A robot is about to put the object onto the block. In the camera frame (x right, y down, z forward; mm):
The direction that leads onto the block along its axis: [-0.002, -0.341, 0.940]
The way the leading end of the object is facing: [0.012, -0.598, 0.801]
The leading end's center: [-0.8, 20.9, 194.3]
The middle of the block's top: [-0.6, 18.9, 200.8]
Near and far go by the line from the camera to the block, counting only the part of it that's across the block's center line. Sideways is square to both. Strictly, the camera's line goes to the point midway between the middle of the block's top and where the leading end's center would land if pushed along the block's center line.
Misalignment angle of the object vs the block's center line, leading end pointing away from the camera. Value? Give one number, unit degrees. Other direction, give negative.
-17

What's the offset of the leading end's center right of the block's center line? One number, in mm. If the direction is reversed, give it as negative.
-0.1

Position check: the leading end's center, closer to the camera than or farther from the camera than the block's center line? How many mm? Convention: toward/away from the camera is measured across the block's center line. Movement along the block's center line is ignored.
Closer, 0.4 mm

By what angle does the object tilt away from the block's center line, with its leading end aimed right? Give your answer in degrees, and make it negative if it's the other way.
1
